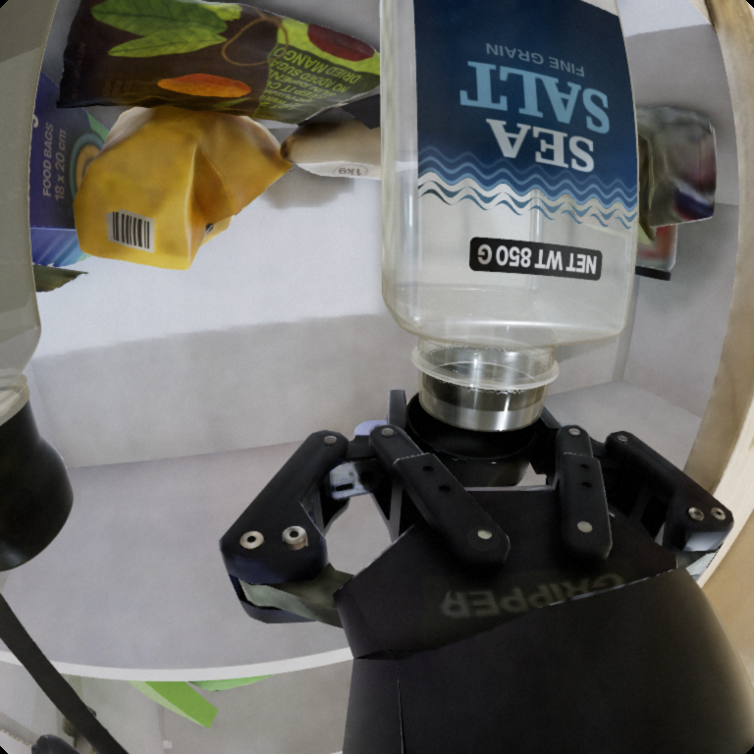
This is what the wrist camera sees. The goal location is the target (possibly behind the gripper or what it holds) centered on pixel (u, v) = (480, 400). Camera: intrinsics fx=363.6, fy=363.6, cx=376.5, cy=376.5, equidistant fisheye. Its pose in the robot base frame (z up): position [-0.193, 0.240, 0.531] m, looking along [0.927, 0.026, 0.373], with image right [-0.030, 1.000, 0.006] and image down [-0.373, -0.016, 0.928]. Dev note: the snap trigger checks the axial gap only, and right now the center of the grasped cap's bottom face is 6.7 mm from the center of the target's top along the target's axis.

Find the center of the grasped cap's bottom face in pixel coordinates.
[472, 414]
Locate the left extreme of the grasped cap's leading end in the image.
[406, 404]
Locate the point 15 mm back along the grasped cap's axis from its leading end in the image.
[467, 444]
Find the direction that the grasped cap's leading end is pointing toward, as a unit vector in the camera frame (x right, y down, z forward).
[0.00, -0.88, -0.48]
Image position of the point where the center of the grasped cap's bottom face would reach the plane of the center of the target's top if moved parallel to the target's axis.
[474, 399]
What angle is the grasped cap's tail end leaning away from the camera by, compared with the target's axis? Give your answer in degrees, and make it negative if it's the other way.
7
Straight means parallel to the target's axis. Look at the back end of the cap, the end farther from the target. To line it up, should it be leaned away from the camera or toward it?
Toward it
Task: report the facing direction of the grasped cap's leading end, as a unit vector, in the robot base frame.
[-0.12, 0.00, -0.99]
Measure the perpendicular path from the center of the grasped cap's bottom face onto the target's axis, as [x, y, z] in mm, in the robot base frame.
[-1.0, 2.3, 0.0]
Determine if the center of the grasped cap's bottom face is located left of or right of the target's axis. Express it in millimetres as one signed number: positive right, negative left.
-2
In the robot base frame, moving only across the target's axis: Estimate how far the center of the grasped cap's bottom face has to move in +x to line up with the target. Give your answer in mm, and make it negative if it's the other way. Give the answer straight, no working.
-1
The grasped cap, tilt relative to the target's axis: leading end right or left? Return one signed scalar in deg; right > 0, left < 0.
2
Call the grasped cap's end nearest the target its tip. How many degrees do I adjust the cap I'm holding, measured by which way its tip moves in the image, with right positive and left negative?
-2°
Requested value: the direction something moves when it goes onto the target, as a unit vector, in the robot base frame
[0.00, 0.00, -1.00]
